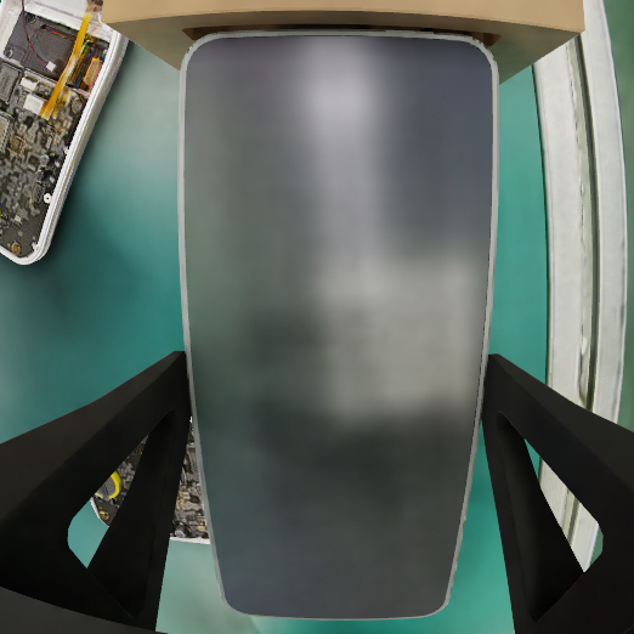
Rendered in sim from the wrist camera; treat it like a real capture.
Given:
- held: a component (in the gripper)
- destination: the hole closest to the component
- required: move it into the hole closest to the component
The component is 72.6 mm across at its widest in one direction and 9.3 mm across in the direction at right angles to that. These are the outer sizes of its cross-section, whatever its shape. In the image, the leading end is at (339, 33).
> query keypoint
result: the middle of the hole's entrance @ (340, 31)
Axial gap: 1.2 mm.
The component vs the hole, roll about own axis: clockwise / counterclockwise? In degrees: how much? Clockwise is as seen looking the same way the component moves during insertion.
Clockwise, 1 deg
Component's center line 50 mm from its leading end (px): (337, 249)
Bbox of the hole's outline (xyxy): [179, 28, 503, 47]
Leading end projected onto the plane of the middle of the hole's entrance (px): (339, 28)
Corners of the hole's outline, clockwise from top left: (179, 28), (503, 34), (489, 47), (194, 42)
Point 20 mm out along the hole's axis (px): (338, 114)
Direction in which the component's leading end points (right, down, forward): [0.01, -0.99, -0.11]

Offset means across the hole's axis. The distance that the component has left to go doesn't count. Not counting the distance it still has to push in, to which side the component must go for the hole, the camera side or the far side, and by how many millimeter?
To the far side, 2.2 mm.

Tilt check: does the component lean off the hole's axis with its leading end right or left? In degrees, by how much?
Left, 1 deg
